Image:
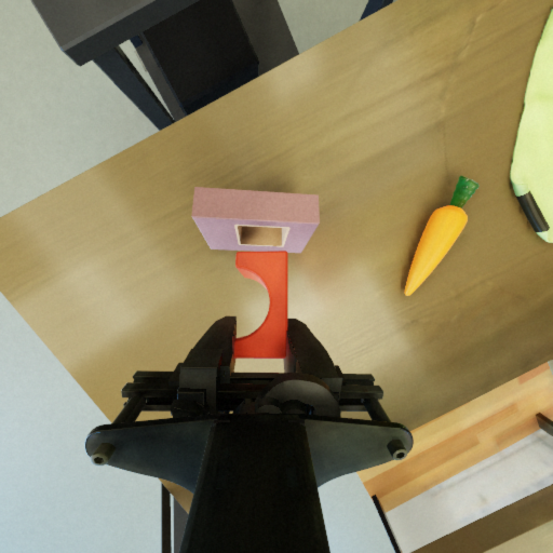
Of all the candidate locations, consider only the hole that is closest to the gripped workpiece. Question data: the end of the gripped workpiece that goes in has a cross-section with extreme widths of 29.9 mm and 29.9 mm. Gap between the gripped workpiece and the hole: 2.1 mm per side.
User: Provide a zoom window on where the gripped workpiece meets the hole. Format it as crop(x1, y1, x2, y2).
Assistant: crop(170, 80, 430, 340)
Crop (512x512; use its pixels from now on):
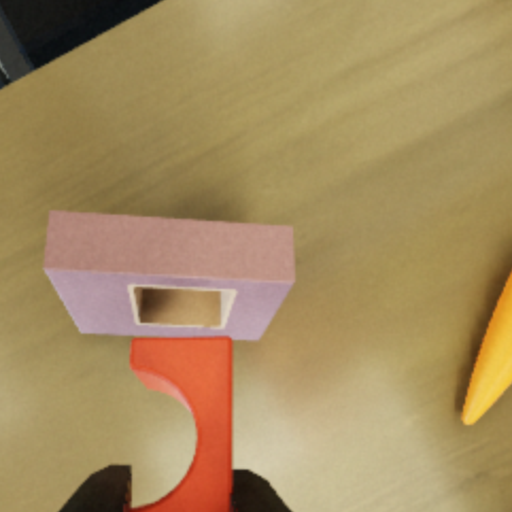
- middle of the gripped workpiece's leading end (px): (185, 350)
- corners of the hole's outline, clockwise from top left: (132, 286), (231, 291), (220, 326), (139, 323)
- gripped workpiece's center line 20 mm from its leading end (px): (185, 411)
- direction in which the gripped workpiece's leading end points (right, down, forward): [0.00, -0.98, 0.21]
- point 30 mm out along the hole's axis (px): (179, 384)
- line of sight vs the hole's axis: 66.7°
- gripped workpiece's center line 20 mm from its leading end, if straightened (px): (184, 411)
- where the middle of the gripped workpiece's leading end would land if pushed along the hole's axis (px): (187, 283)
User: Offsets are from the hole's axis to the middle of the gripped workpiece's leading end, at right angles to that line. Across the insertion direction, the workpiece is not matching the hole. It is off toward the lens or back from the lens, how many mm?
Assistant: Toward the lens, 21.2 mm.
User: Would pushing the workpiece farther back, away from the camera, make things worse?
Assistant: No
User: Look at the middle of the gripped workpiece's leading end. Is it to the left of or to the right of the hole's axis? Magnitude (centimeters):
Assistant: 0.18 cm right
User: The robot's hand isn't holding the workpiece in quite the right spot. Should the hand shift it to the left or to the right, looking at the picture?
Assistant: It should shift it to the left.
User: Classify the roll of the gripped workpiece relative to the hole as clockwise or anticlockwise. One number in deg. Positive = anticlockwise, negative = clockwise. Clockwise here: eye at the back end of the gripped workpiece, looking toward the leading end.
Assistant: 7.0
